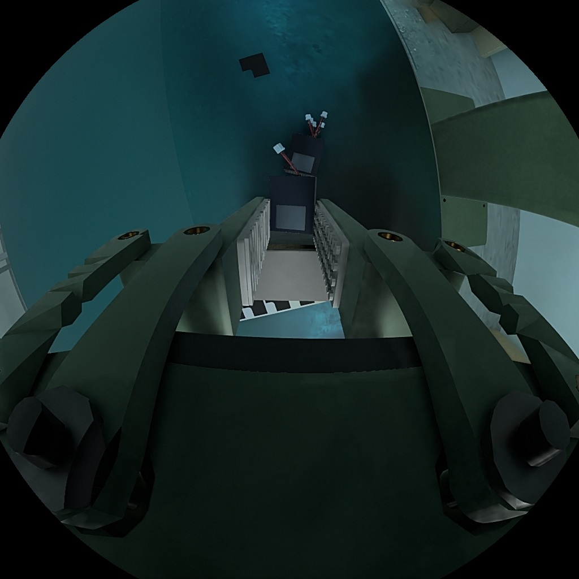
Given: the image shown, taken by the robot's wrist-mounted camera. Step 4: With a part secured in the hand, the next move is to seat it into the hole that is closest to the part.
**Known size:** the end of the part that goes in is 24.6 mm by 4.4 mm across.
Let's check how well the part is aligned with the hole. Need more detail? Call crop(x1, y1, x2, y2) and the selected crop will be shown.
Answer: crop(160, 110, 350, 300)
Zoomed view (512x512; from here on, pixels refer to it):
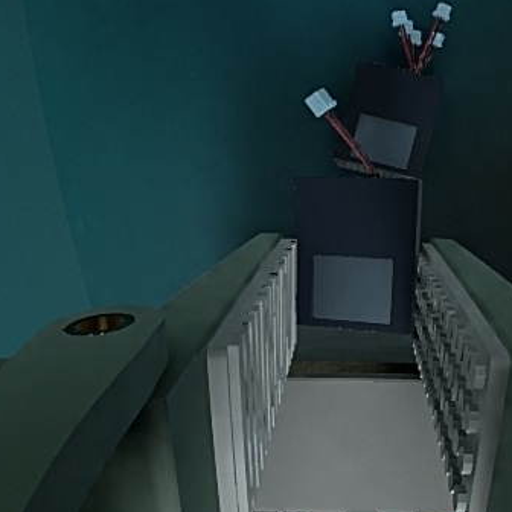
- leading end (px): [353, 327]
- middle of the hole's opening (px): [354, 367]
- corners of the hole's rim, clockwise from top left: [288, 361], [421, 363], [425, 374], [283, 372]
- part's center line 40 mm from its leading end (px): [359, 130]
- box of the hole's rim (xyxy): [283, 361, 425, 374]
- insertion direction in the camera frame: [-0.01, 0.91, 0.41]
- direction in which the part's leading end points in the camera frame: [-0.03, 0.90, 0.44]
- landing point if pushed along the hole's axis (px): [352, 375]
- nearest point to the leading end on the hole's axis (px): [355, 321]
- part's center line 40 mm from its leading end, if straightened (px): [356, 131]
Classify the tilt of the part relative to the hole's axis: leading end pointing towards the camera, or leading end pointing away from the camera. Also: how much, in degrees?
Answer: away, 2°
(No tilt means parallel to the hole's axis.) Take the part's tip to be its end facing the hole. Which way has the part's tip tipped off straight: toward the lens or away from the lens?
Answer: Away from the lens, by 2°.
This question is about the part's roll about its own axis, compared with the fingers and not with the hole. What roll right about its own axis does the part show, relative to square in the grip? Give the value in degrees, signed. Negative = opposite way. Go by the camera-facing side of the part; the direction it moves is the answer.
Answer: -16
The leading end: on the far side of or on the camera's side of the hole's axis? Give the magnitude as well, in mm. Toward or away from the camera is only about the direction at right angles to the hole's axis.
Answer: camera's side, 7.8 mm
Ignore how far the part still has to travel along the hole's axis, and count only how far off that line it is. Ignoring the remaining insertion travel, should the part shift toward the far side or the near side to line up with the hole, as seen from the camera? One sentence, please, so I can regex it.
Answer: It should shift toward the far side.
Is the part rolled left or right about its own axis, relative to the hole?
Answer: left
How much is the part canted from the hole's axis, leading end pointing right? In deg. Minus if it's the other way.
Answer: -1
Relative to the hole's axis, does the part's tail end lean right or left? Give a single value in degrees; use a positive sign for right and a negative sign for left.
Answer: 1
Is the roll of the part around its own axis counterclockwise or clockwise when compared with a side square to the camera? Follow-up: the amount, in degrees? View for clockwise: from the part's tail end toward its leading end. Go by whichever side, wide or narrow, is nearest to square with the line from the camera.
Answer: clockwise, 16°
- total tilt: 2°
